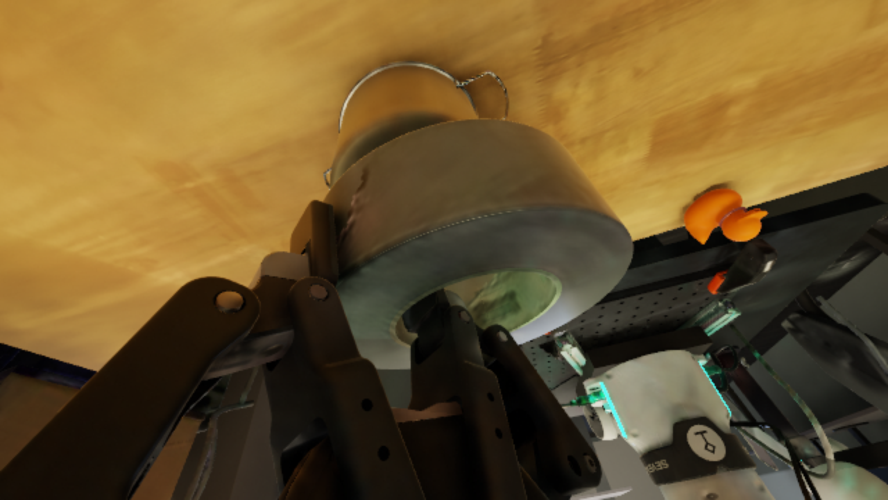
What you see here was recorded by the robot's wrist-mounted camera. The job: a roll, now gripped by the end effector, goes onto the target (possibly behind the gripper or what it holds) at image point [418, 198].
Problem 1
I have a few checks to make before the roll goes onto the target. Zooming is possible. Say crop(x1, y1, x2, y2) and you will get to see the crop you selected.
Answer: crop(250, 0, 690, 440)
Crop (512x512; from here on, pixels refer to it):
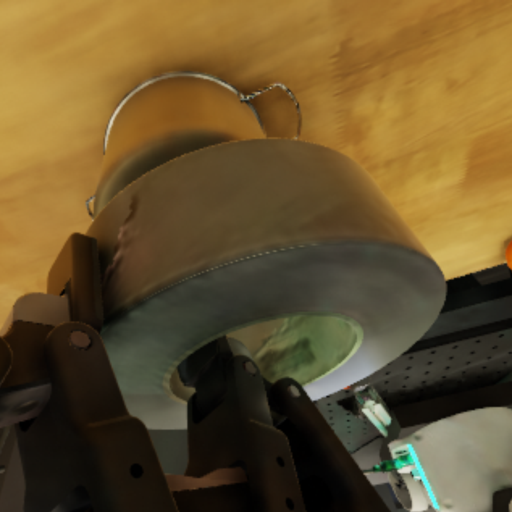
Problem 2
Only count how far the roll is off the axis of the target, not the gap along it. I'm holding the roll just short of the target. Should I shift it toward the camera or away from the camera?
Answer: I should shift it toward the camera.
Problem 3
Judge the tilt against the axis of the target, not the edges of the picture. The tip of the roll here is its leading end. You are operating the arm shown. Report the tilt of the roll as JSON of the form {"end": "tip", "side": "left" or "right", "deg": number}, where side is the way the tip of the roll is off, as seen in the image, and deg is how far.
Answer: {"end": "tip", "side": "left", "deg": 4}
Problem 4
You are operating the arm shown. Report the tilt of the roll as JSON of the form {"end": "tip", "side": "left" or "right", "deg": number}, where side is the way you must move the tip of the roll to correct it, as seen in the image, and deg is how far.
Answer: {"end": "tip", "side": "right", "deg": 4}
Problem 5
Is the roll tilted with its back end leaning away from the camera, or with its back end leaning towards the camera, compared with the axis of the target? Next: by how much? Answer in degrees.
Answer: 8 deg away
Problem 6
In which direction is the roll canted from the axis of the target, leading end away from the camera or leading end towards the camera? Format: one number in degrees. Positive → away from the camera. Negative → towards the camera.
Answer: -8
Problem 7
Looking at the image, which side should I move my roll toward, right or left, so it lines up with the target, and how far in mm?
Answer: Left, 14.9 mm
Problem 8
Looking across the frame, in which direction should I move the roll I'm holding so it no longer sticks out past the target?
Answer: To the left.
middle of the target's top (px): (196, 230)
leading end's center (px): (236, 277)
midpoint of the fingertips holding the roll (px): (132, 273)
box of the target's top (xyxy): [93, 134, 289, 296]
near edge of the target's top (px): (175, 134)
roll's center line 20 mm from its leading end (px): (247, 313)
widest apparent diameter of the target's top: 197 px
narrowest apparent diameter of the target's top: 162 px
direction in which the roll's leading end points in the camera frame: [-0.22, -0.79, 0.57]
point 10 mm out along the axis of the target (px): (197, 244)
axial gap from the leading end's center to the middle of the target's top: 16.2 mm
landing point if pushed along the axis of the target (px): (232, 255)
